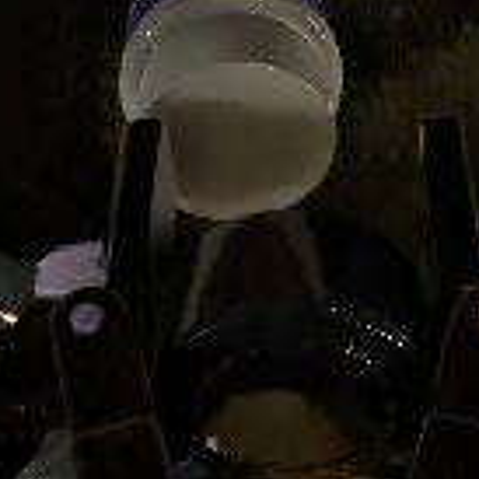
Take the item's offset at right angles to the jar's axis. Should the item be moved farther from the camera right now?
No
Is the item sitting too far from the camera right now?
Yes
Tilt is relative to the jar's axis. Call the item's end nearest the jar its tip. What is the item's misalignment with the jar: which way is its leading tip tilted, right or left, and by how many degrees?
Right, 5 degrees
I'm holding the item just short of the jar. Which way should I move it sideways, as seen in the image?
Left.
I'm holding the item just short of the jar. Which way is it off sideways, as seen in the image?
Right.
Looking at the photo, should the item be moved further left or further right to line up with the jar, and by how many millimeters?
Further left, 6.1 mm
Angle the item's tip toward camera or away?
toward
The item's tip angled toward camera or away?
away
